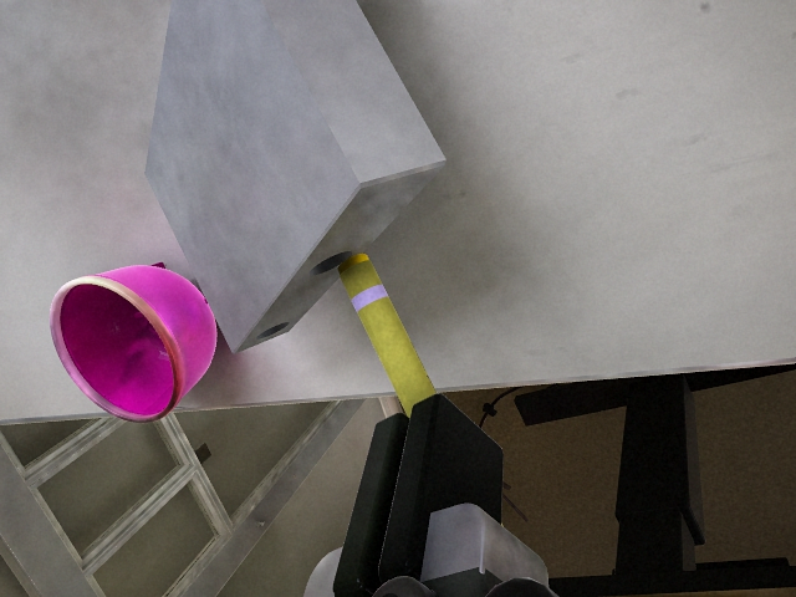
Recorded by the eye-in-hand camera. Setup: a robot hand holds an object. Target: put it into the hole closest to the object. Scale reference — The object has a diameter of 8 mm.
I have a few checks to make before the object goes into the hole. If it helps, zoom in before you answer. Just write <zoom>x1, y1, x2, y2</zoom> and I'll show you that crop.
<zoom>270, 210, 440, 380</zoom>
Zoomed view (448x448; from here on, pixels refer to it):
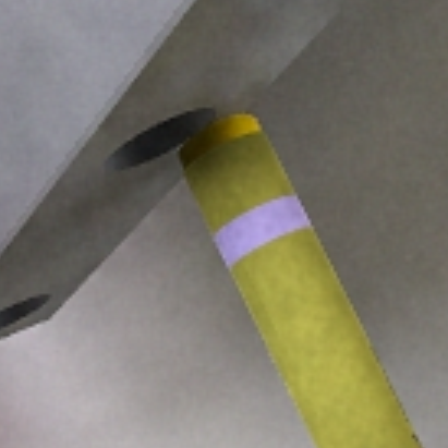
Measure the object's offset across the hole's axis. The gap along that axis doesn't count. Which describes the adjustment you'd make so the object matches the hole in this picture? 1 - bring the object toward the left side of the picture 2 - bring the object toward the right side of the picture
1
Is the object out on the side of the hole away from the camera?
Yes
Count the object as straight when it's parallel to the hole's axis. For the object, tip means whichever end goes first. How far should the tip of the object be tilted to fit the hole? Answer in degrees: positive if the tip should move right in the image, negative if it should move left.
-2°
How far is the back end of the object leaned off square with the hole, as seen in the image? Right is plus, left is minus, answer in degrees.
-2°
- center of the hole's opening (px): (159,140)
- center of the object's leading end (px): (214,133)
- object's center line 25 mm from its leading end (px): (344,396)
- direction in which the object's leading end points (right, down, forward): [-0.44, -0.88, 0.15]
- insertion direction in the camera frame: [-0.47, -0.87, 0.12]
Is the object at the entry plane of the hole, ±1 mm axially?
yes
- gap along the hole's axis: 0.5 mm
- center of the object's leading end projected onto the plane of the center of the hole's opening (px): (211,128)
